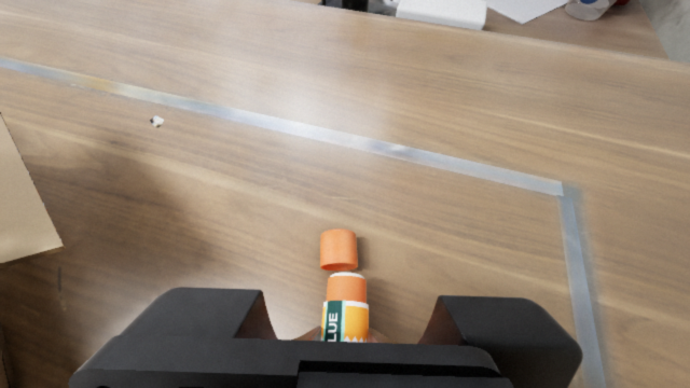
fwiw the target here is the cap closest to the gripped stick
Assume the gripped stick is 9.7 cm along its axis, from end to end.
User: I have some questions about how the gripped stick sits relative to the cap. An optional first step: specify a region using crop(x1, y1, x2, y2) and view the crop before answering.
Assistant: crop(280, 200, 420, 340)
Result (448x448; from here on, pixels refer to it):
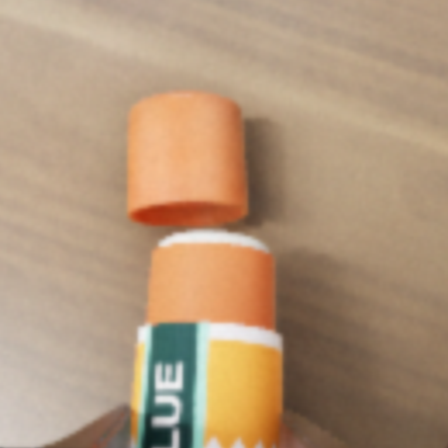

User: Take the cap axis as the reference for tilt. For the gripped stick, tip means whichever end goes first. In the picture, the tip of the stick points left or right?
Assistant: right

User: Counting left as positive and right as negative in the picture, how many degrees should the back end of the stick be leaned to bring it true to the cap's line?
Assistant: -4.7°

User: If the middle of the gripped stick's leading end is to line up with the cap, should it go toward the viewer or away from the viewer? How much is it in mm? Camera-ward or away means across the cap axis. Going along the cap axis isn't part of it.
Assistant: Unclear from this view: somewhere between 4.0 mm away and 20.0 mm away. A closer look or another angle would help.

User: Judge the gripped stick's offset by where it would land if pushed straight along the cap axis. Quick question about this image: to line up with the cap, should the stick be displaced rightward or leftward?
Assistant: It should be displaced leftward.

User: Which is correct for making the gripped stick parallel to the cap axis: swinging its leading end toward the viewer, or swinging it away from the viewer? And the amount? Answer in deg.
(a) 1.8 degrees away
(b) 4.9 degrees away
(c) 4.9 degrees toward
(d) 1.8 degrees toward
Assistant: c

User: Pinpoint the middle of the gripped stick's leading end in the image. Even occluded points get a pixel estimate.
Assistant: [213, 245]

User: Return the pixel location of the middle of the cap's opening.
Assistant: [188, 215]

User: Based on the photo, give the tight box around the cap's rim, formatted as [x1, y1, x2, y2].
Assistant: [132, 202, 243, 226]

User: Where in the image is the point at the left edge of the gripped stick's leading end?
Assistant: [158, 242]

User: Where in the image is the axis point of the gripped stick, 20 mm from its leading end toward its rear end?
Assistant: [208, 353]

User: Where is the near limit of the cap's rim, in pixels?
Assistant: [186, 202]

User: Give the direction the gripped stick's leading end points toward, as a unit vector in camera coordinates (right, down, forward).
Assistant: [0.05, -0.83, 0.55]

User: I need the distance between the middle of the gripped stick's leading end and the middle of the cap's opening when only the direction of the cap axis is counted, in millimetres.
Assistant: 9.0

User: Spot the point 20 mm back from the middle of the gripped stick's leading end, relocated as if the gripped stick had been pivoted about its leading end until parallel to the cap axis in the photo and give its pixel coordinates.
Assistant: [217, 354]

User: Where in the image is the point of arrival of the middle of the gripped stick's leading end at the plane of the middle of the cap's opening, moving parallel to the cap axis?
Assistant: [211, 200]
